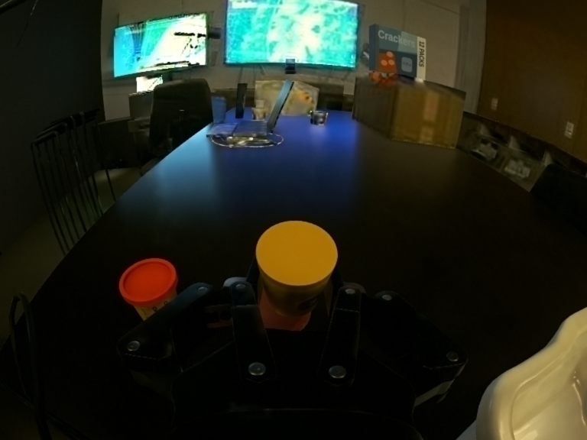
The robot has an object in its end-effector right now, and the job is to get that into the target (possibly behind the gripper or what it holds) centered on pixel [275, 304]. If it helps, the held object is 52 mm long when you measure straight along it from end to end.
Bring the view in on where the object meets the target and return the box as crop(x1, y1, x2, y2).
crop(210, 220, 370, 380)
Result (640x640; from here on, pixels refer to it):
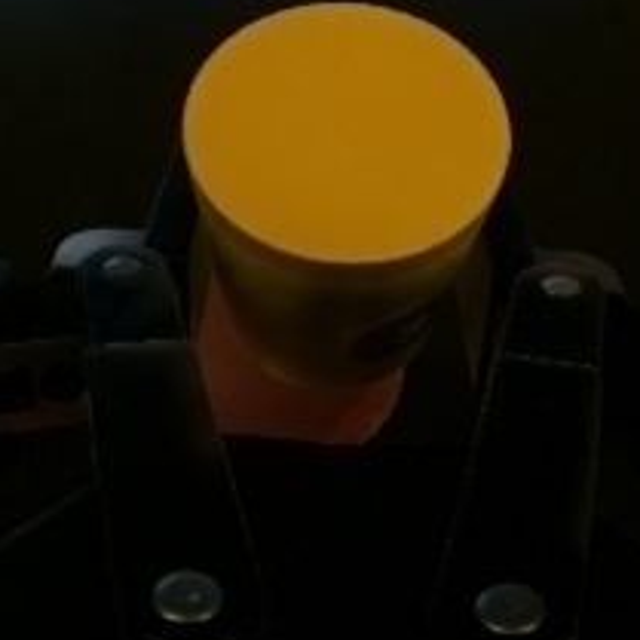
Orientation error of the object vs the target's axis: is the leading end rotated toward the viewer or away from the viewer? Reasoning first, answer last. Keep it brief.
Leading end at (330, 297)
50 mm back along its center line: (346, 129)
If it were straight, that would be at (346, 69)
The difference has a component of 50.9 px toward the viewer
At about 4.1 px/mm, that's 50.9 / 4.1 = 12.4 mm
Its rear end leans asin(12.4 / 50) = 14° that way, so its leading end points away from the viewer
So: Away
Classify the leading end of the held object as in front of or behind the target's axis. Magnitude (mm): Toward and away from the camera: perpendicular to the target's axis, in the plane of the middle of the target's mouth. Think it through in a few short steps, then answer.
Leading end at (330, 297), target at (263, 336)
Gap along the axis ≈ 13.7 mm
Pushed straight in, it lands at (327, 345)
Its miss has a component of 6.0 px toward the viewer
Scale that way ≈ 3.99 px/mm
Offset = 6.0 / 3.99 = 1.5 mm
So: 1.5 mm in front
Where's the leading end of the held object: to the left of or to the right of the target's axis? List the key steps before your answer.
Leading end at (330, 297), target at (263, 336)
Gap along the axis ≈ 13.7 mm
Pushed straight in, it lands at (327, 345)
Its miss has a component of 63.8 px to the right
Scale that way ≈ 5.31 px/mm
Offset = 63.8 / 5.31 = 12.0 mm
So: Right
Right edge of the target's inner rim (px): (384, 341)
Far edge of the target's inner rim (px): (269, 252)
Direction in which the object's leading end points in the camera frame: [-0.05, 0.70, 0.71]
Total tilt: 14°
